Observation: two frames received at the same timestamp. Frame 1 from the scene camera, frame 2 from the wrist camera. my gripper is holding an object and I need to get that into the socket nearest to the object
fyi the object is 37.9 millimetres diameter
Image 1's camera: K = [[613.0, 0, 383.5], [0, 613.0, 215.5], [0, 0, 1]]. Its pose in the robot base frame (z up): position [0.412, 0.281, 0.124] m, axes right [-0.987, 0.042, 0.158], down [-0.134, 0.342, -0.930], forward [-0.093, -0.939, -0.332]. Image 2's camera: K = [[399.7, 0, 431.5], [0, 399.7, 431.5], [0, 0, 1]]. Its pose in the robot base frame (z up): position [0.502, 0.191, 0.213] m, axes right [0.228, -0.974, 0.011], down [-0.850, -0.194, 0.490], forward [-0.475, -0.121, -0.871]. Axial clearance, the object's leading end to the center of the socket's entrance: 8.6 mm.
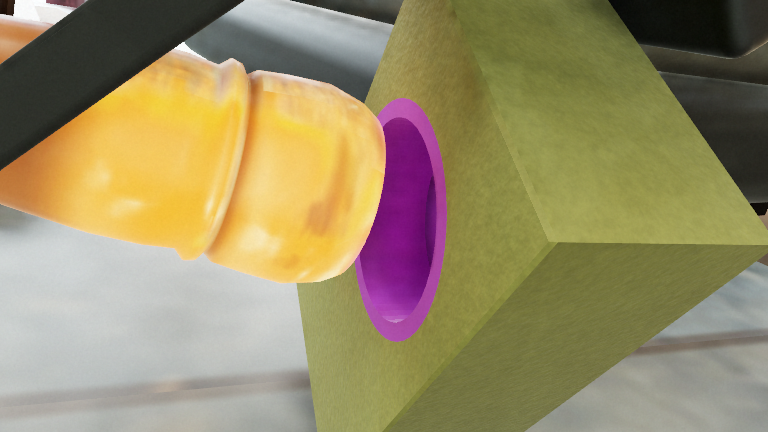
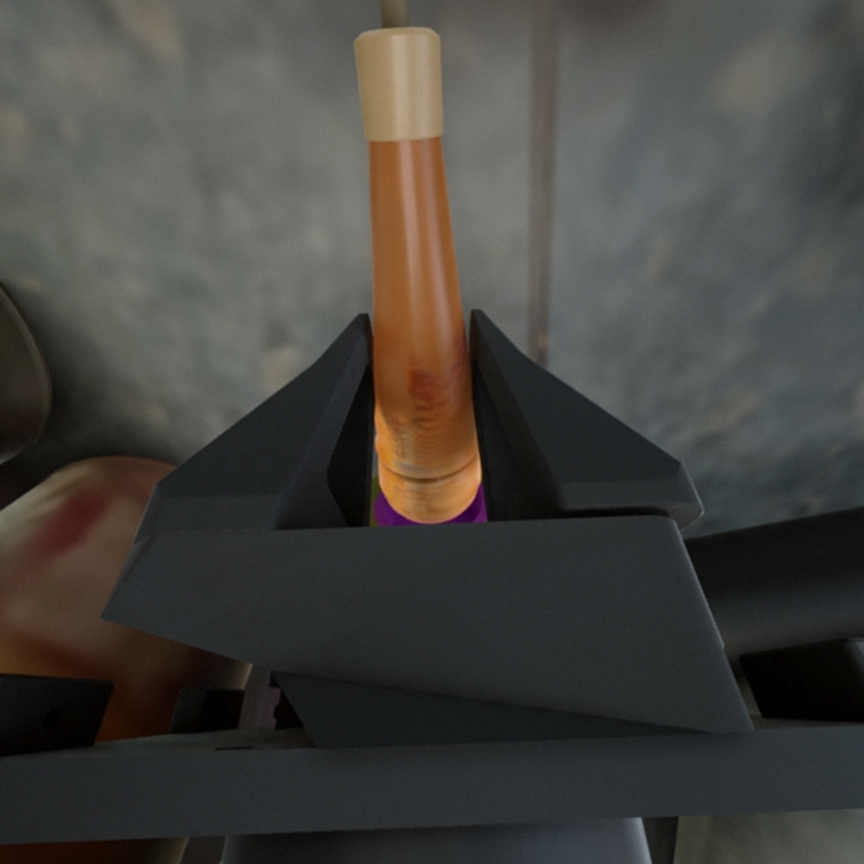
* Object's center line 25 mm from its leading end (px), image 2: [427, 444]
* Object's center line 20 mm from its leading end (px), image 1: [253, 170]
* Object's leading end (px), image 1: [353, 195]
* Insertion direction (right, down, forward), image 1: [0.93, 0.03, 0.37]
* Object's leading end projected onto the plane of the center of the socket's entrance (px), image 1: [394, 197]
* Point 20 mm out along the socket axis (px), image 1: [293, 216]
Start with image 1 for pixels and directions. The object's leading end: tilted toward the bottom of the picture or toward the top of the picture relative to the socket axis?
Down
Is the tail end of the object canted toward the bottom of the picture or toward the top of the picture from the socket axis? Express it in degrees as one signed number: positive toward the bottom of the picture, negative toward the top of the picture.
-11
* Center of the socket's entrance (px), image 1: [391, 219]
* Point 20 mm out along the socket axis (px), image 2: [428, 461]
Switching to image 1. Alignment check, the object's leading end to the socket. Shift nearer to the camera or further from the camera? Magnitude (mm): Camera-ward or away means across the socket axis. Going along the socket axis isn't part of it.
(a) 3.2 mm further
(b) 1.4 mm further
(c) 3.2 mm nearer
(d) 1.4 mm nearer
b
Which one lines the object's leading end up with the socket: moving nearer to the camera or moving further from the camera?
Further
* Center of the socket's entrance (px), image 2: [432, 501]
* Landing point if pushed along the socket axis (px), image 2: [433, 508]
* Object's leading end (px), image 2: [431, 491]
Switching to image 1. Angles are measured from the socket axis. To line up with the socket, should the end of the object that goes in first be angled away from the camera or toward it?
toward
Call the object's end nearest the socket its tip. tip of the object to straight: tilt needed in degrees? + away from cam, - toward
-3°
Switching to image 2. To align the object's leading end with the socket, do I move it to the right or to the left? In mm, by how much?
0.0 mm
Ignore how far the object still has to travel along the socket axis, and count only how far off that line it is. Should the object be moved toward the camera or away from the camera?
away from the camera
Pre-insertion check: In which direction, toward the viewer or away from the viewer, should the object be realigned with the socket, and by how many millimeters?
Away from the viewer, 4.6 mm
